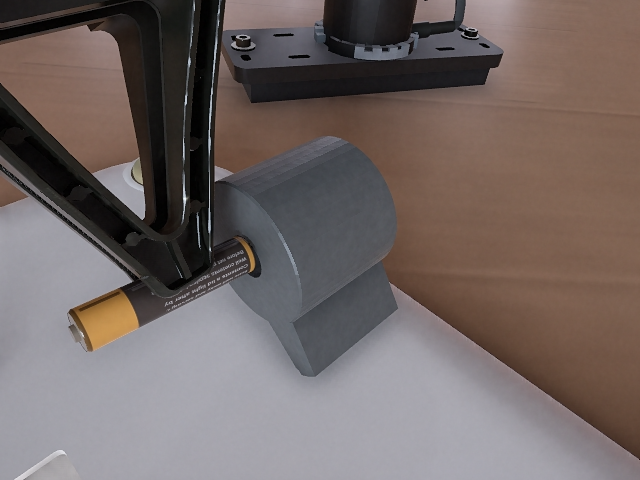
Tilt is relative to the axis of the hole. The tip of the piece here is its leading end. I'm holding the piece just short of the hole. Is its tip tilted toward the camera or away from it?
Away from the camera.
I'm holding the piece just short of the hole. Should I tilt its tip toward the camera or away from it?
Toward the camera.
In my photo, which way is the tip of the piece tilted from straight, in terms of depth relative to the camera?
Away from the camera
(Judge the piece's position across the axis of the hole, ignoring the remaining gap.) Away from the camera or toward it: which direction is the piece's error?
Toward the camera.
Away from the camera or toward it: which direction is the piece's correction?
Away from the camera.
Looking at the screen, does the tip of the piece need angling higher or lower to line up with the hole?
Higher
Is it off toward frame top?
Yes
